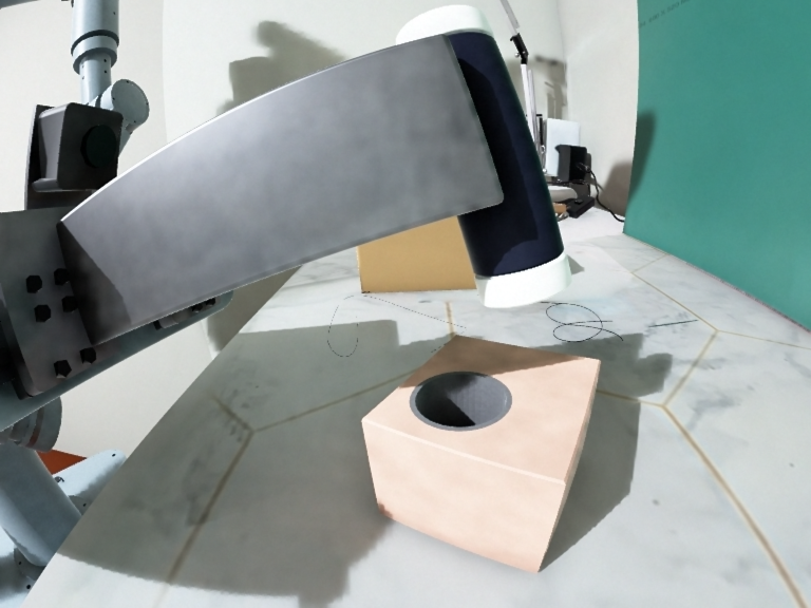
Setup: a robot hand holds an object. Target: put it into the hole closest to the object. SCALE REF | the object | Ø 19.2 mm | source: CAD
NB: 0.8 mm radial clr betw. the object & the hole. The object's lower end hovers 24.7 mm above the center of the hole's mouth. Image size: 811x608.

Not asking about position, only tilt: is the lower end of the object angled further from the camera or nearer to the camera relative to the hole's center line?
Nearer
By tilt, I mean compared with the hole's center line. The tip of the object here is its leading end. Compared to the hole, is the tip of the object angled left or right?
Right.
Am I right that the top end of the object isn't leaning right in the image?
Yes
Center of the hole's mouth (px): (460, 398)
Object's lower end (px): (526, 291)
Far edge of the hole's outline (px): (464, 374)
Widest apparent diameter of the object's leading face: 94 px
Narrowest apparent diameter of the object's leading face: 24 px
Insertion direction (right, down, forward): [0.08, 0.93, 0.35]
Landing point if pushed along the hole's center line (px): (520, 393)
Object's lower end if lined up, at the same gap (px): (458, 295)
